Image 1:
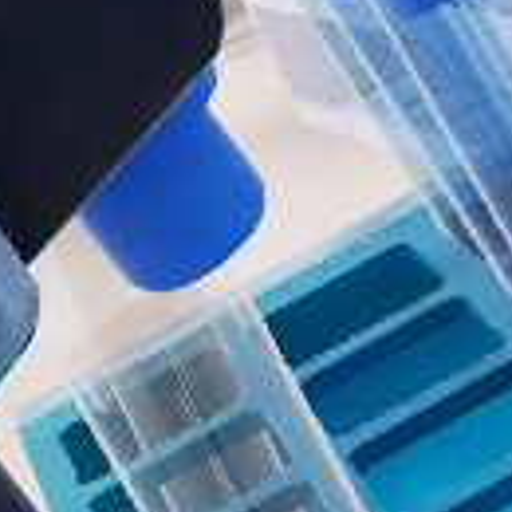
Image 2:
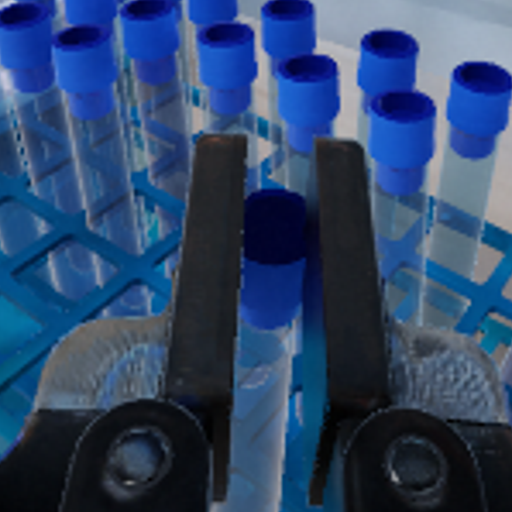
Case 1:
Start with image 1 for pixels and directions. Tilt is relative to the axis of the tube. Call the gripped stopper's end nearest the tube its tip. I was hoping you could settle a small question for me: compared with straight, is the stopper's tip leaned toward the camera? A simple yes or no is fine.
No

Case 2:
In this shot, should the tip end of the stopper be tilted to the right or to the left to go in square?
It should be tilted to the left.

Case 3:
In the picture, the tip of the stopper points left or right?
right

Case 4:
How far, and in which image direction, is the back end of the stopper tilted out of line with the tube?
9.0° to the left

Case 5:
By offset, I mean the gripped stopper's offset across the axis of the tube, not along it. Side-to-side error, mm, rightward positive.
5.1 mm

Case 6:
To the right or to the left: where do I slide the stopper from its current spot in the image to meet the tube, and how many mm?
To the left, 5.1 mm

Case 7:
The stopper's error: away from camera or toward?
Away from the camera.

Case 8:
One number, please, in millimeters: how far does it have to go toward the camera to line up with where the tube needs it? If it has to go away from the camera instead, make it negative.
+1.5 mm

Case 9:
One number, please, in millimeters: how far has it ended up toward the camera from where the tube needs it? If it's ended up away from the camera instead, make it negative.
-1.5 mm
